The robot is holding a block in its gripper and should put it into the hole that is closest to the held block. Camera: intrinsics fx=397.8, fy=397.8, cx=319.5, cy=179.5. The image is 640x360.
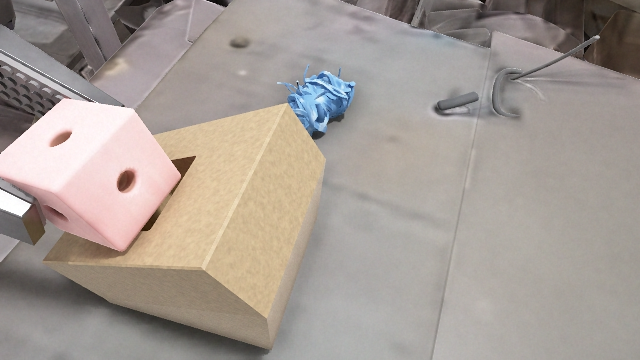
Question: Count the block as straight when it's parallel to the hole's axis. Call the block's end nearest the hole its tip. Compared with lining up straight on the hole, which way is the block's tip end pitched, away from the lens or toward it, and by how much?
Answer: Away from the lens, 14.8°

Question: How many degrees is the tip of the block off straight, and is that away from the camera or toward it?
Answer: 14.8°, away from the camera

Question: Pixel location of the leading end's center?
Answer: (122, 203)

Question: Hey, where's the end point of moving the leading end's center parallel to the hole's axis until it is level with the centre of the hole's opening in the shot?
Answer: (132, 210)

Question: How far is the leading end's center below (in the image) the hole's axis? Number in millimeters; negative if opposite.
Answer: 6.7

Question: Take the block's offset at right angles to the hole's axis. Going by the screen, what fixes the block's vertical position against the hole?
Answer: Bring it higher

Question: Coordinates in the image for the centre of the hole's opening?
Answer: (145, 193)

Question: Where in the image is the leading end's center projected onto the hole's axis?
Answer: (136, 185)

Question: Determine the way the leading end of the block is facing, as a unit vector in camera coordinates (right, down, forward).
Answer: [0.21, 0.64, 0.74]

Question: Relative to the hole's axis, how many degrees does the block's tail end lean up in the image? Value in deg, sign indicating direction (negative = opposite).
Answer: 6.4

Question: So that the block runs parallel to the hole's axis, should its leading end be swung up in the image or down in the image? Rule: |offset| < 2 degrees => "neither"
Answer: up

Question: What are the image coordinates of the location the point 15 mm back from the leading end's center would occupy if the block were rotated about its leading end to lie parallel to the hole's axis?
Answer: (83, 172)

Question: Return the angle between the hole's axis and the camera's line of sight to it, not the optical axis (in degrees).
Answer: 66.1

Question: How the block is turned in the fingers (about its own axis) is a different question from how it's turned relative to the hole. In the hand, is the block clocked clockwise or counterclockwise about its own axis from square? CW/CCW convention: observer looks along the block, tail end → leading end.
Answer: clockwise

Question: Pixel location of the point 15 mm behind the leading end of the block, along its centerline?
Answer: (93, 172)

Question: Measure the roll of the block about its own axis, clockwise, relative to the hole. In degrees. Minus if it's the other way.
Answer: 6.8

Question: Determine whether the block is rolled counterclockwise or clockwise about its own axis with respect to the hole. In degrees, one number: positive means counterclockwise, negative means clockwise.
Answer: -6.8
